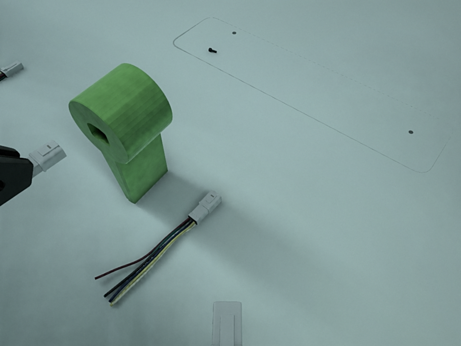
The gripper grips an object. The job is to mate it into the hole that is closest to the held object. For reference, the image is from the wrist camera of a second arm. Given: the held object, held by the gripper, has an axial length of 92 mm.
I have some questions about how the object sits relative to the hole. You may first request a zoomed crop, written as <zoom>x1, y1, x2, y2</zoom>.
<zoom>30, 80, 140, 190</zoom>
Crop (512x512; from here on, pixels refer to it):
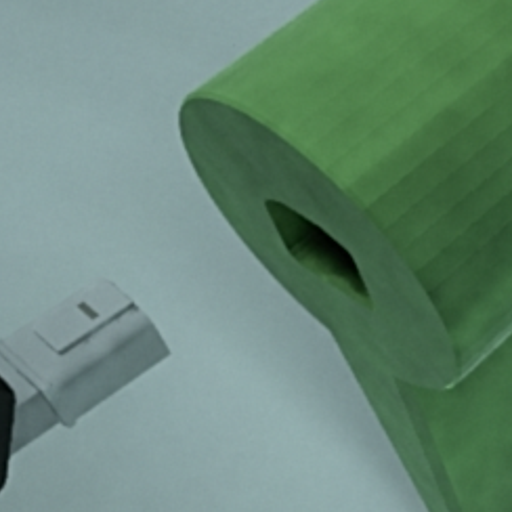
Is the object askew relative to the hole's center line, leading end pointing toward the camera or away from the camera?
Toward
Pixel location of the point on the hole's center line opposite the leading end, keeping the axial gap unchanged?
[189, 357]
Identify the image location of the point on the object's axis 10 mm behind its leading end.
[60, 361]
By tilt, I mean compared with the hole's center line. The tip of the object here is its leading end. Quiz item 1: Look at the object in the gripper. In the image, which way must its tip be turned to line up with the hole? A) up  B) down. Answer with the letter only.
A
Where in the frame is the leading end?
[136, 311]
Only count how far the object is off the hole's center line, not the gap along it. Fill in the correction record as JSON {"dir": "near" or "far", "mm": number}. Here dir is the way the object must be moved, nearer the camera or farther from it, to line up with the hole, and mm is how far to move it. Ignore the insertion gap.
{"dir": "near", "mm": 3}
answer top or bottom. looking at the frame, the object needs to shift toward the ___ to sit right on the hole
bottom
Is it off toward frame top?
Yes
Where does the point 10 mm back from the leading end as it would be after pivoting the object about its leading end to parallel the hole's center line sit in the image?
[66, 367]
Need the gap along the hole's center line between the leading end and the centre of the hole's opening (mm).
20
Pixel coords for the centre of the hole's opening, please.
[317, 251]
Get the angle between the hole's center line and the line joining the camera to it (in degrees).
73
